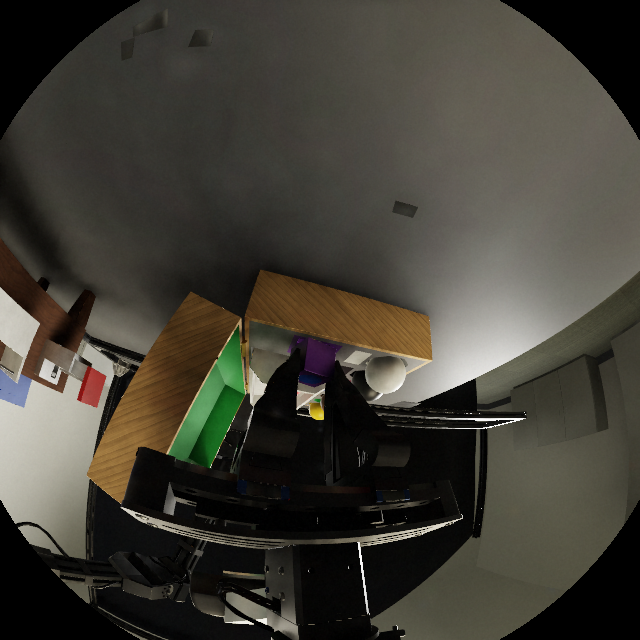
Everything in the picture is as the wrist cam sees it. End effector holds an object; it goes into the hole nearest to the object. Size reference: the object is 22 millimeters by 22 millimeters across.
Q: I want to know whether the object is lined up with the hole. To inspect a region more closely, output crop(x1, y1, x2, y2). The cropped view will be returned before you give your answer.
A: crop(270, 290, 370, 390)
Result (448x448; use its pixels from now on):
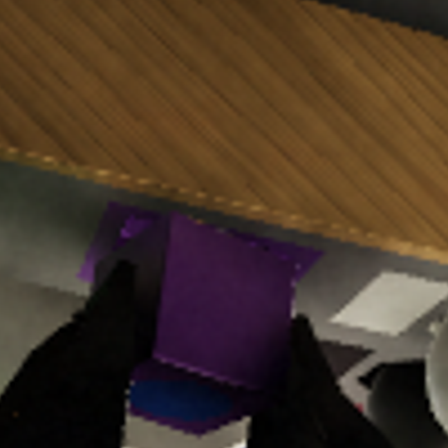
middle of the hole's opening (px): (193, 266)
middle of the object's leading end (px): (194, 261)
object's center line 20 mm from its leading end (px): (179, 387)
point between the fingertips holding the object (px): (174, 341)
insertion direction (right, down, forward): [0.13, -0.86, 0.49]
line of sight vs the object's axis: 62°
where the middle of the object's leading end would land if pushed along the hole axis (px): (196, 249)
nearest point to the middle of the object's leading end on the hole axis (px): (191, 278)
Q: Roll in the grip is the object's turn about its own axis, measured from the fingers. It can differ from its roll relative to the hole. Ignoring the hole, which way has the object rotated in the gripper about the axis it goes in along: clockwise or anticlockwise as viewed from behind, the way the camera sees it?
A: clockwise
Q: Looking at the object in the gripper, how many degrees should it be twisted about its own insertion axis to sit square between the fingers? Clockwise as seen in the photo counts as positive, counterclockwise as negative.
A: -11°
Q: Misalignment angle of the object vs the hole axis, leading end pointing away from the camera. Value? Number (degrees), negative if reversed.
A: 5
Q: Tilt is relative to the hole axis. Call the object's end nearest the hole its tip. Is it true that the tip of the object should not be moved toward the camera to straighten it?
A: No
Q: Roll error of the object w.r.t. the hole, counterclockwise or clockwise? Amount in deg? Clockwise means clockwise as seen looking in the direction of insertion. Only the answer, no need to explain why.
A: clockwise, 18°
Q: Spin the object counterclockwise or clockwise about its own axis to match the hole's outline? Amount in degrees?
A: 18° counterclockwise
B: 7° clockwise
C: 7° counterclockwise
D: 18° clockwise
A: A
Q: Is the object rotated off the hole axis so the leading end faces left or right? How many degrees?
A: left, 2°
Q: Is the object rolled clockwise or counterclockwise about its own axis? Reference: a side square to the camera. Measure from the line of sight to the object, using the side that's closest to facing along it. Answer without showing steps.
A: clockwise
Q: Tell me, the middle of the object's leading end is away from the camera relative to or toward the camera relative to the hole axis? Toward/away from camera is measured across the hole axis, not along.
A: toward
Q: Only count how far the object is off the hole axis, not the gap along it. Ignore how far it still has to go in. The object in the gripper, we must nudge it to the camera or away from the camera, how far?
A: Away from the camera, 6.6 mm.
